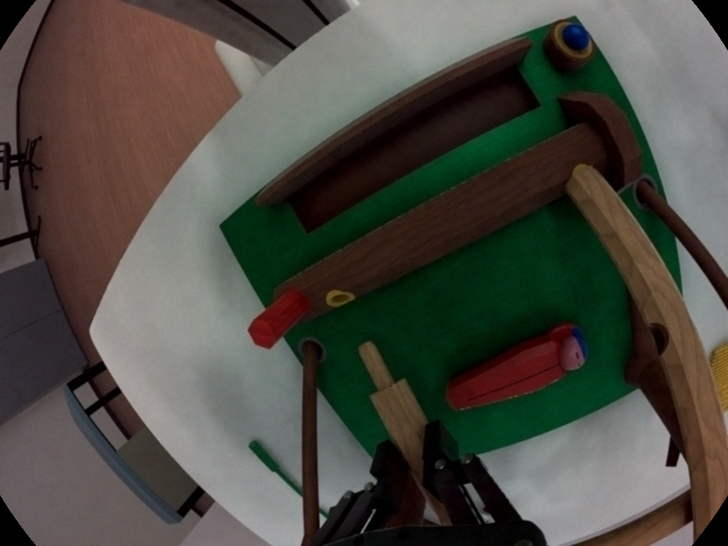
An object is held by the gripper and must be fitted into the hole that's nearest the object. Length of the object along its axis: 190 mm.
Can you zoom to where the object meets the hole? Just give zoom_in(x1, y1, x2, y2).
zoom_in(260, 290, 410, 440)
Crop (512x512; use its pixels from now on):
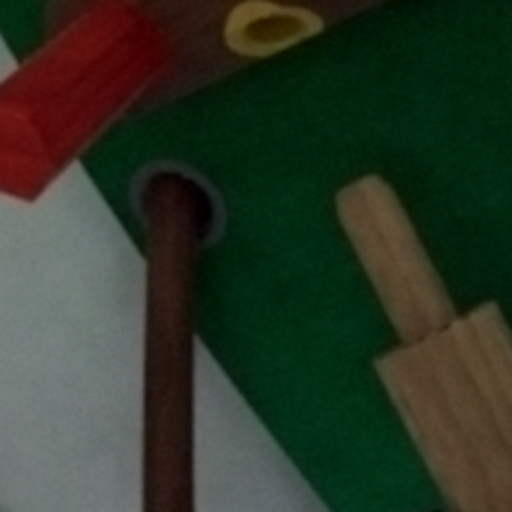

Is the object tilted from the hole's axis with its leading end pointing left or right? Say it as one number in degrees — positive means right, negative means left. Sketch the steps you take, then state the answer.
Leading end at [356, 184]
30 mm back along its center line: [459, 384]
If it were straight, that would be at [399, 404]
The difference has a component of 65.9 px right
At about 7.91 px/mm, that's 65.9 / 7.91 = 8.3 mm
Its back end leans asin(8.3 / 30) = 16° that way, so its leading end points left
Answer: -16

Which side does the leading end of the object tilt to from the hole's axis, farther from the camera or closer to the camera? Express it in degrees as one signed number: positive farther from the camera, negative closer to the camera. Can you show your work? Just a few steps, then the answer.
If it were straight, the object would be seen about 71° from end-on
It's seen about 83° from end-on
Its back end leans 83 - 71 = 12° farther from the camera, so its leading end points closer to the camera
Answer: -12

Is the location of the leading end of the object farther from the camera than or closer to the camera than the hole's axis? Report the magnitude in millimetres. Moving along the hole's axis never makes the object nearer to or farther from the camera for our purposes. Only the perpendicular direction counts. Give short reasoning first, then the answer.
Leading end at [356, 184], hole at [273, 32]
Gap along the axis ≈ 24.1 mm
Pushed straight in, it lands at [326, 27]
Its miss has a component of 4.4 px farther from the camera
Scale that way ≈ 3.28 px/mm
Offset = 4.4 / 3.28 = 1.3 mm
Answer: Farther, 1.3 mm

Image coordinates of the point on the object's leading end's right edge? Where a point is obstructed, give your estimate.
[379, 172]

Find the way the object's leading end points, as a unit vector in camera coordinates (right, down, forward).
[-0.45, -0.83, 0.33]

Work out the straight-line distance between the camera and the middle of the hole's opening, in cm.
14.3 cm
